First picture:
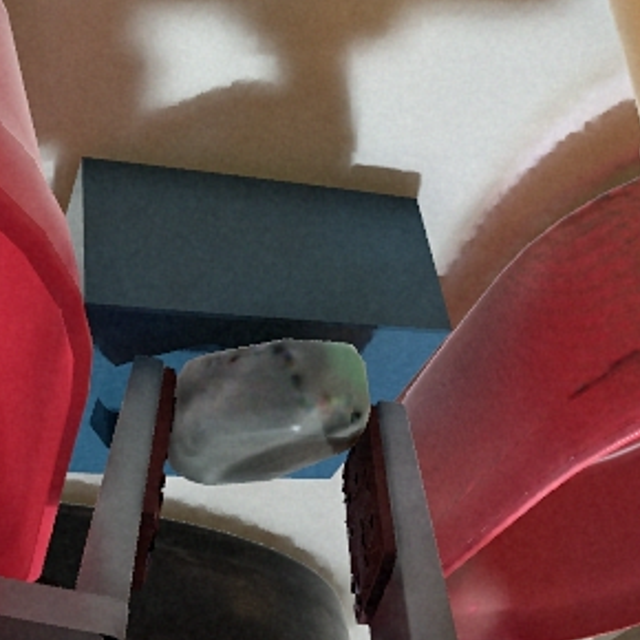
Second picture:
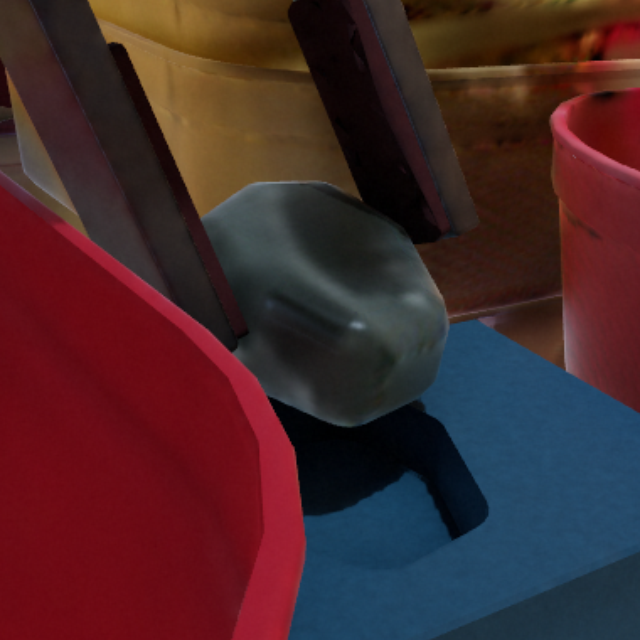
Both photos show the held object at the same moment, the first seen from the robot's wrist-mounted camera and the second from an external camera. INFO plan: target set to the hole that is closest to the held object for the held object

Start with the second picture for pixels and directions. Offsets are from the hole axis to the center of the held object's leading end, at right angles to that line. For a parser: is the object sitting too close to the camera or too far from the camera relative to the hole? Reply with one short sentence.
It is too far from the camera.
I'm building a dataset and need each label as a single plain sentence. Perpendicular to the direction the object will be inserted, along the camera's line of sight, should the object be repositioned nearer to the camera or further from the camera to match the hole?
It should be repositioned nearer to the camera.
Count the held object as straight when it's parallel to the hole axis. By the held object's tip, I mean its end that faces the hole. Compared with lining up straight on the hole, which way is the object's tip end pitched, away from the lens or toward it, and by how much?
Away from the lens, 9°
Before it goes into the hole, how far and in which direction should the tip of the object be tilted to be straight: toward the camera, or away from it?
9° toward the camera
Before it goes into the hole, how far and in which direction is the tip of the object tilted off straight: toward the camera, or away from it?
9° away from the camera
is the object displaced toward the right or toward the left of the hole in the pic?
toward the left
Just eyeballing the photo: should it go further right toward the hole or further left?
It should go further right.
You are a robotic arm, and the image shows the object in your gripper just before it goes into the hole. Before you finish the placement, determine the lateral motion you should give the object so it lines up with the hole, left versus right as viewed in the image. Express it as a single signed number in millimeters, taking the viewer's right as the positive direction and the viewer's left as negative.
+5.5 mm
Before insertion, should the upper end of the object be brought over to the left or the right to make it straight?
left
